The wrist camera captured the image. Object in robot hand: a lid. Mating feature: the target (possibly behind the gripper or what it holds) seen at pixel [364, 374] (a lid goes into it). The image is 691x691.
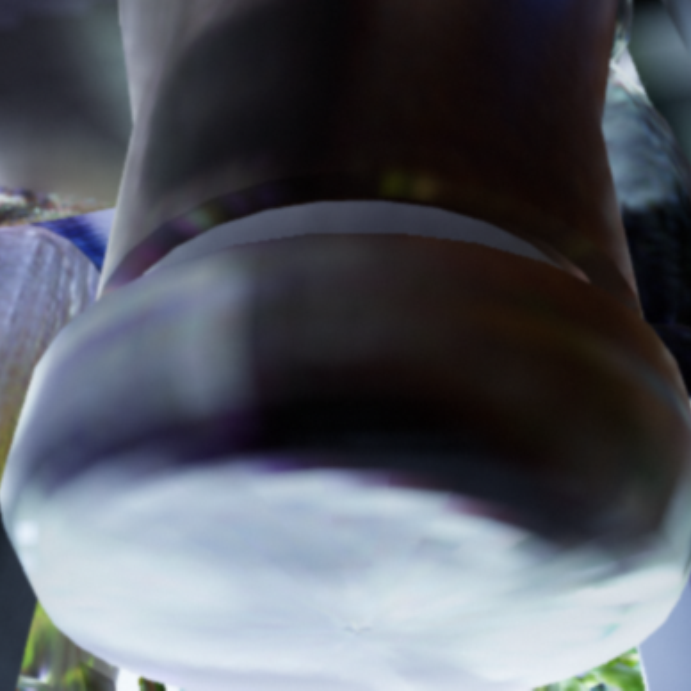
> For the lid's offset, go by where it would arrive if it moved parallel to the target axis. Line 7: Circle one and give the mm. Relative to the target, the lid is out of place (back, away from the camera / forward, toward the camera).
Forward, toward the camera, 6.6 mm
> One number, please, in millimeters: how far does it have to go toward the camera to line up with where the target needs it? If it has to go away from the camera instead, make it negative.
-6.6 mm
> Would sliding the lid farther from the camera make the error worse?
No
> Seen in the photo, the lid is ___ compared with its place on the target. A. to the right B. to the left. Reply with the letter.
B
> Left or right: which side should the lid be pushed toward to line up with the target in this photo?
right
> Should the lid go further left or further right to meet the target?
right
